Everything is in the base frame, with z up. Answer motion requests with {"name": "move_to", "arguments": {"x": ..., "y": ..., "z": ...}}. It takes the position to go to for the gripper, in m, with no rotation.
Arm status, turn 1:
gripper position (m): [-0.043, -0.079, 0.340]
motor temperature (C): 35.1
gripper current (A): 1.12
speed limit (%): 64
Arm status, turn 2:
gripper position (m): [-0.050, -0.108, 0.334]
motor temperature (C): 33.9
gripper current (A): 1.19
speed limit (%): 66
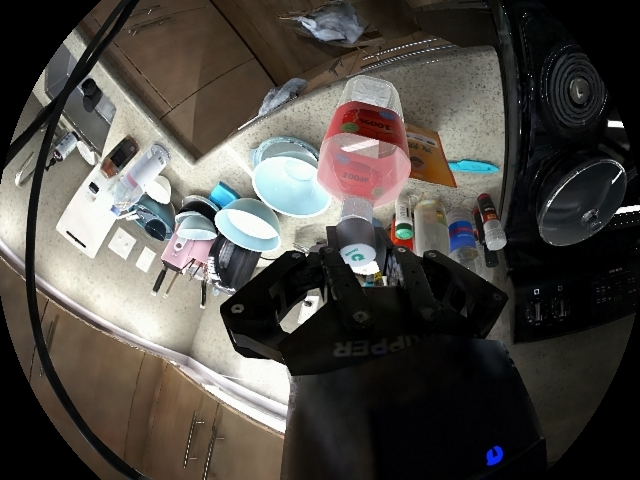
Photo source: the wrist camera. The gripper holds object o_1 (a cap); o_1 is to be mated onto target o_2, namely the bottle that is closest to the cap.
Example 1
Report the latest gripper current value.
1.19 A

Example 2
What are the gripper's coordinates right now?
[-0.050, -0.108, 0.334]

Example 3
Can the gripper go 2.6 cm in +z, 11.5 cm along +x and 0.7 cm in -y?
{"name": "move_to", "arguments": {"x": 0.065, "y": -0.115, "z": 0.360}}
